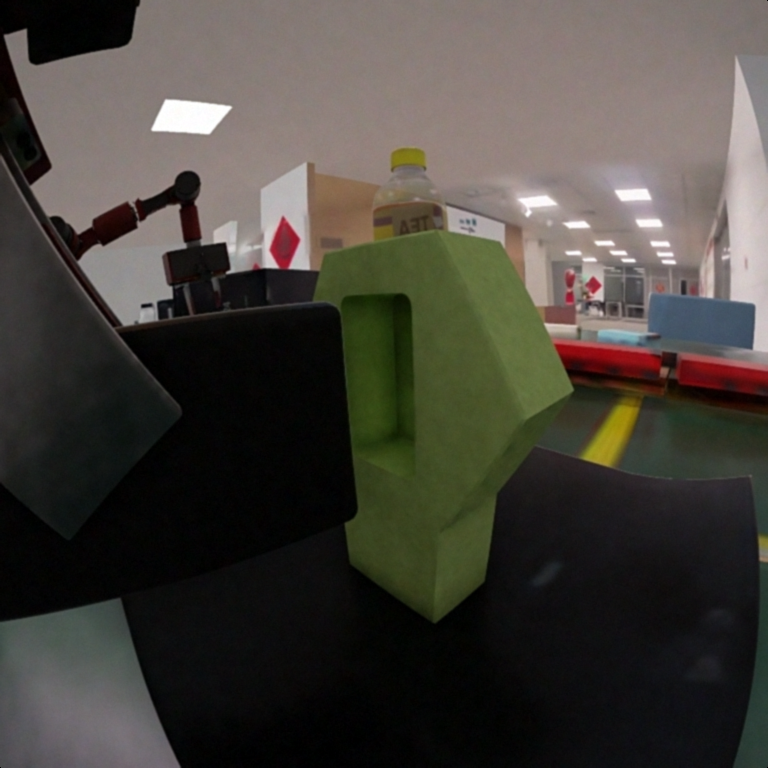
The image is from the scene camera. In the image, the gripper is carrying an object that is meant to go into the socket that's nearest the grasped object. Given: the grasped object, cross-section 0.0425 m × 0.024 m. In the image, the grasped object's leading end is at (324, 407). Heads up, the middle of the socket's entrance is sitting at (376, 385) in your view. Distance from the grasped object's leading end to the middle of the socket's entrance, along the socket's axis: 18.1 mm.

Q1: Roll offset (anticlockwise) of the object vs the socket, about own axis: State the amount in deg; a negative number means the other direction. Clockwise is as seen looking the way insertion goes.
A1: 0.8

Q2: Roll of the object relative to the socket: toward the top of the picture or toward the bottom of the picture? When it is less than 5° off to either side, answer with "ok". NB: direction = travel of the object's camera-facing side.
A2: ok

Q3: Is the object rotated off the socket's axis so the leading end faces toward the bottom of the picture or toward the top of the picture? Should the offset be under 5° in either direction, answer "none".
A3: none

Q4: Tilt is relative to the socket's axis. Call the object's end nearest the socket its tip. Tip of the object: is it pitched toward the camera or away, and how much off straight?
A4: Toward, 4.9°

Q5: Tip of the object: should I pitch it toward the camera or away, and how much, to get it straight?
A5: Away, 4.9°

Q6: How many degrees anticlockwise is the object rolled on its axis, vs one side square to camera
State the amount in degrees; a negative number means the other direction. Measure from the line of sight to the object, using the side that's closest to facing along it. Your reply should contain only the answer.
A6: -17.7

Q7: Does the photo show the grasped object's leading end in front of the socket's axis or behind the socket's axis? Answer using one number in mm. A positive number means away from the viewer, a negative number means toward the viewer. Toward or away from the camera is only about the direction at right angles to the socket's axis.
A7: -4.6
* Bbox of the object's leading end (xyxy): [292, 302, 363, 518]
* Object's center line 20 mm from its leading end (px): (230, 429)
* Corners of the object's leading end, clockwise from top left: (292, 306), (345, 302), (363, 518), (312, 478)
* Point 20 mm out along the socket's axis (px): (304, 403)
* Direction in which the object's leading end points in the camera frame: [0.80, -0.18, 0.57]
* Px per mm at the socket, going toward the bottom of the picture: 4.1
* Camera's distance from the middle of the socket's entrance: 9.1 cm
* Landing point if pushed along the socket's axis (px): (389, 389)
